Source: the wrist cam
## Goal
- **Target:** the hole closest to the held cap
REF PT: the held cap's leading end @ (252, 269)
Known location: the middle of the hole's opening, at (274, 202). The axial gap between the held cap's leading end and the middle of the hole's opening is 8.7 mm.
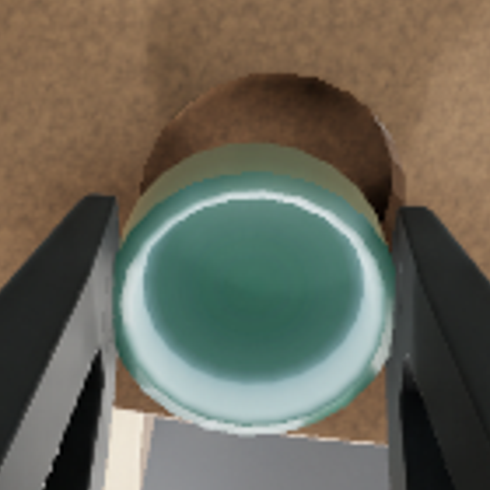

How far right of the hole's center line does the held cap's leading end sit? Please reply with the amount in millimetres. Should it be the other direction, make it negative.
-4.4
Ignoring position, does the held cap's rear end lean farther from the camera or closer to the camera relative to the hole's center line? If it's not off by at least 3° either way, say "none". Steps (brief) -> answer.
If it were straight, the held cap would be seen about 22° from end-on
It's seen about 21° from end-on
Its rear end leans 22 - 21 = 1° closer to the camera, so its leading end points farther from the camera
Answer: none
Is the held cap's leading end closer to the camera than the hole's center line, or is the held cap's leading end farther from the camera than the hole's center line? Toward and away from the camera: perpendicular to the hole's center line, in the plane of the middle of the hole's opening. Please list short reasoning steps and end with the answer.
Leading end at (252, 269), hole at (274, 202)
Gap along the axis ≈ 8.7 mm
Pushed straight in, it lands at (245, 241)
Its miss has a component of 28.8 px farther from the camera
Scale that way ≈ 8.36 px/mm
Offset = 28.8 / 8.36 = 3.4 mm
Answer: Farther
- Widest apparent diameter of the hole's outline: 269 px
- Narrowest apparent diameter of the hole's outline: 249 px
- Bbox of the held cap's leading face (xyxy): [118, 142, 386, 386]
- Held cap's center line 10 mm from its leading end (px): (253, 305)
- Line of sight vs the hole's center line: 19°
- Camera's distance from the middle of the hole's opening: 12.9 cm
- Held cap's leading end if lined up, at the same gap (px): (283, 227)
